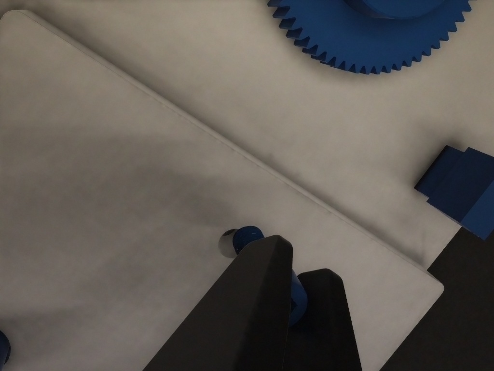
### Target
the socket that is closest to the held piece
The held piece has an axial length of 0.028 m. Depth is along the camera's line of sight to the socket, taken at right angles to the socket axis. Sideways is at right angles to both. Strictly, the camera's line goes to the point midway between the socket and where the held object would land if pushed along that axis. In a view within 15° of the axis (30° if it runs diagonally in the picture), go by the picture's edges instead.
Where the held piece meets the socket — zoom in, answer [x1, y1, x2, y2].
[180, 140, 300, 260]
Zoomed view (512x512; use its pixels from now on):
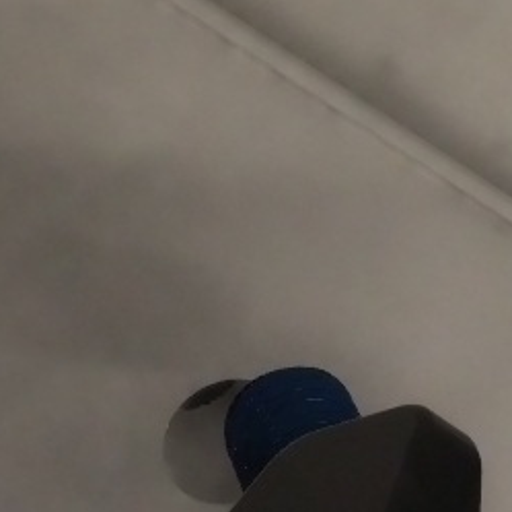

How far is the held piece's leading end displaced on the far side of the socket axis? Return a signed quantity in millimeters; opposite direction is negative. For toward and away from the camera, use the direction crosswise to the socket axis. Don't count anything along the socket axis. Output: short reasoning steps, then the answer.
Leading end at (287, 420), socket at (231, 443)
Gap along the axis ≈ 9.1 mm
Pushed straight in, it lands at (250, 356)
Its miss has a component of 66.4 px closer to the camera
Scale that way ≈ 13.43 px/mm
Offset = 66.4 / 13.43 = 4.9 mm
Answer: -4.9

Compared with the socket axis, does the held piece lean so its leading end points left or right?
Right
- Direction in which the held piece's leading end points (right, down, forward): [-0.23, -0.41, 0.88]
